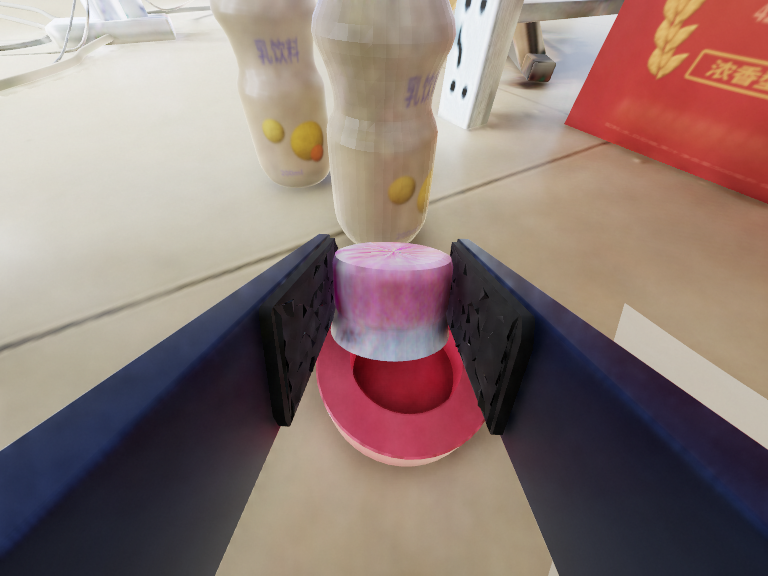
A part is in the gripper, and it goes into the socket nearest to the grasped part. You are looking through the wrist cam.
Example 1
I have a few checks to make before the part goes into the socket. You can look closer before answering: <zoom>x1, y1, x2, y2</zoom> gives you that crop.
<zoom>250, 210, 510, 470</zoom>
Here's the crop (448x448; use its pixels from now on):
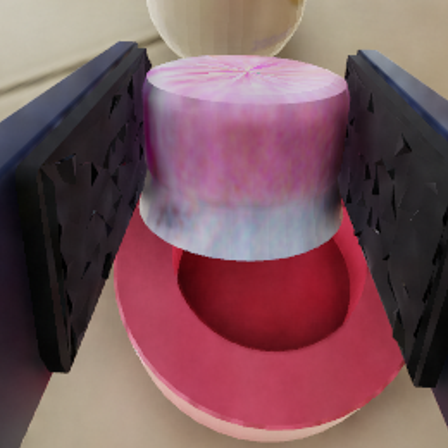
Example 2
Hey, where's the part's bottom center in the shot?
[241, 200]
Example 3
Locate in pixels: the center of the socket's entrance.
[269, 248]
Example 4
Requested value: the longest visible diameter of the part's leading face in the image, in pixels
203 px
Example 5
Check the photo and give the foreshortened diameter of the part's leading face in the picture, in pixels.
100 px
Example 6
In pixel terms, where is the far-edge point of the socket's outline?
[277, 169]
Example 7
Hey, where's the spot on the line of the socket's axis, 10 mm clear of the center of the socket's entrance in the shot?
[273, 226]
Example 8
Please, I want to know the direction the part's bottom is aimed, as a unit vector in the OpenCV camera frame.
[-0.04, 0.94, 0.35]
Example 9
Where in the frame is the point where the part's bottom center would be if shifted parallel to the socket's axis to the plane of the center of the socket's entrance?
[238, 236]
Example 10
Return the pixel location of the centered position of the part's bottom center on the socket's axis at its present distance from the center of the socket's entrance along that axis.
[276, 212]
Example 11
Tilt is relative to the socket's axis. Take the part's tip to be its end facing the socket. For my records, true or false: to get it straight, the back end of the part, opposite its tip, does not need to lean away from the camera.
True
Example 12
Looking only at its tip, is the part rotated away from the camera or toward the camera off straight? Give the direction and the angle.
Toward the camera, 30°
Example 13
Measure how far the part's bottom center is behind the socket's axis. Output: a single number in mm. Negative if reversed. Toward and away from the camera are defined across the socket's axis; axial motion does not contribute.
2
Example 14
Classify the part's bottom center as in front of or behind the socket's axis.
Behind
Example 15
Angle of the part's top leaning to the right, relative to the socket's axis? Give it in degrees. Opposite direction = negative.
-4
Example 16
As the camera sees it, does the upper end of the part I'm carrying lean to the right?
No
